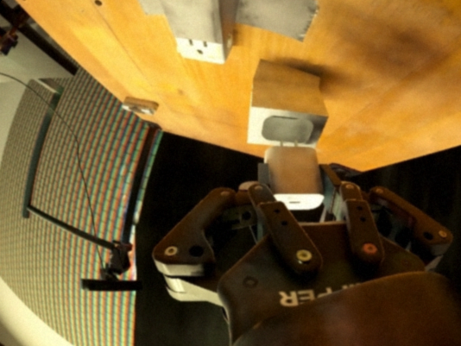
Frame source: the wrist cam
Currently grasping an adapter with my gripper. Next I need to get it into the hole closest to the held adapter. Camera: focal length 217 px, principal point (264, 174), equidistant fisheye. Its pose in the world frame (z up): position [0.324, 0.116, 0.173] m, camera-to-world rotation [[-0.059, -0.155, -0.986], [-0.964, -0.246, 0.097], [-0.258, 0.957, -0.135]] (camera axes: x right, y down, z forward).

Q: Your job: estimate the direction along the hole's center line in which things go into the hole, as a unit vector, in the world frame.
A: [-0.46, 0.26, -0.85]
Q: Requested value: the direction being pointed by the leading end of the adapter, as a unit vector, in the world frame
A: [-0.38, 0.28, -0.88]
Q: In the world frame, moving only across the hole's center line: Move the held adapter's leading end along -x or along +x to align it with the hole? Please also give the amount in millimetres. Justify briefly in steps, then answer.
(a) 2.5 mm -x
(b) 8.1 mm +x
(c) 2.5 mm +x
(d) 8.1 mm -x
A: Move right ≈ 0.2 mm, along [0.08, -0.94, -0.33]
Move farther from the camera ≈ -9.2 mm, along [-0.88, -0.23, 0.41]
x: 0.2 × 0.08 + -9.2 × -0.88 = 8.1 mm
Answer: b
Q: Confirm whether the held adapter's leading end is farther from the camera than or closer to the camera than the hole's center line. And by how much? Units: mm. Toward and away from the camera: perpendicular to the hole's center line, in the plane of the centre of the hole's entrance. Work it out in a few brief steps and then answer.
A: Leading end at (288, 141), hole at (287, 130)
Gap along the axis ≈ 4.1 mm
Pushed straight in, it lands at (288, 138)
Its miss has a component of 7.7 px farther from the camera
Scale that way ≈ 0.84 px/mm
Offset = 7.7 / 0.84 = 9.2 mm
Answer: Farther, 9.2 mm
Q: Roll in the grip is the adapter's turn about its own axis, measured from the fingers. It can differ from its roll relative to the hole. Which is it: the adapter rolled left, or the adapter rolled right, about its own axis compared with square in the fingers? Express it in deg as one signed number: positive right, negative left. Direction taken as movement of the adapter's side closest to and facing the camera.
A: +1
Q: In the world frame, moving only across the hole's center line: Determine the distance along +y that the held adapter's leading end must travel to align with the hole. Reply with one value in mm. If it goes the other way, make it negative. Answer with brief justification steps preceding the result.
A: Move right ≈ 0.2 mm, along [0.08, -0.94, -0.33]
Move farther from the camera ≈ -9.2 mm, along [-0.88, -0.23, 0.41]
y: 0.2 × -0.94 + -9.2 × -0.23 = 1.9 mm
Answer: +1.9
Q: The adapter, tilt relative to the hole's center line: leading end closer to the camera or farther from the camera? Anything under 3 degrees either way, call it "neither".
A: Closer
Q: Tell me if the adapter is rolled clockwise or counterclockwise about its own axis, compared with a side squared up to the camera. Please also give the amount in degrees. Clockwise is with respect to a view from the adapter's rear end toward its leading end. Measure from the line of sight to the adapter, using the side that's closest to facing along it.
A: Clockwise, 13 degrees
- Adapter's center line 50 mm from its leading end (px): (293, 193)
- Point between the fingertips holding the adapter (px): (292, 174)
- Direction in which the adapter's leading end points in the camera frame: [-0.02, -0.85, 0.52]
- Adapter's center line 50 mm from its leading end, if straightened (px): (293, 190)
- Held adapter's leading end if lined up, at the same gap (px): (287, 133)
